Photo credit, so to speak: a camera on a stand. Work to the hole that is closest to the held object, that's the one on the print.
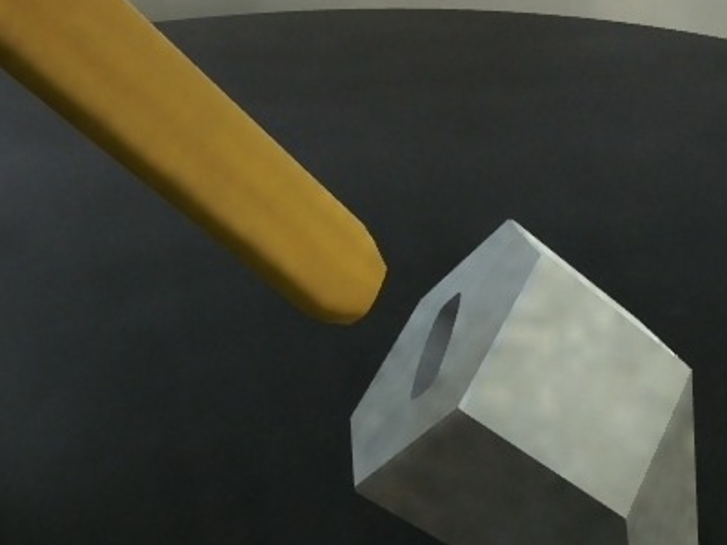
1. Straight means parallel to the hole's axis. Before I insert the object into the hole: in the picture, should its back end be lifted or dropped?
Dropped
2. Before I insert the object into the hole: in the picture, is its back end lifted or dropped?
Lifted
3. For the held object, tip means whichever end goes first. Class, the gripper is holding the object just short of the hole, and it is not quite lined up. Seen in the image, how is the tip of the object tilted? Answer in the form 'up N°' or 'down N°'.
down 5°
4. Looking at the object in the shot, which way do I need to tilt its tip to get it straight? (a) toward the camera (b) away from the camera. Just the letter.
a
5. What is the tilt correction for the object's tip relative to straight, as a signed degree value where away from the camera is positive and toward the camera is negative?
-6°
